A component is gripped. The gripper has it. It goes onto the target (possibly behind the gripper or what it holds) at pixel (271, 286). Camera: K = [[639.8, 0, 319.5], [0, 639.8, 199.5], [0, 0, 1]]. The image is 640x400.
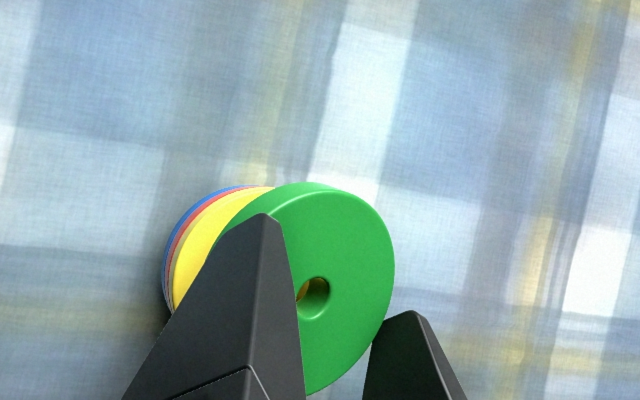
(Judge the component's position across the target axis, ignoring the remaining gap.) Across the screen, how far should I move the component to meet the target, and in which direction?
0.8 mm to the left
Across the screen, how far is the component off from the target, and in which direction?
0.8 mm to the right
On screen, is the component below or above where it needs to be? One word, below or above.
above
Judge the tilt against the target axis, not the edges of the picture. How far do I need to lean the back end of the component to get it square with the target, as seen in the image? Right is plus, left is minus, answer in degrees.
-18°
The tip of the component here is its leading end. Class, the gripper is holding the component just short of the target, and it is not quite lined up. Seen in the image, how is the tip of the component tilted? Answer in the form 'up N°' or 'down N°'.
up 11°
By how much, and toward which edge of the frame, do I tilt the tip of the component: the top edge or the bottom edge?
11° toward the bottom edge
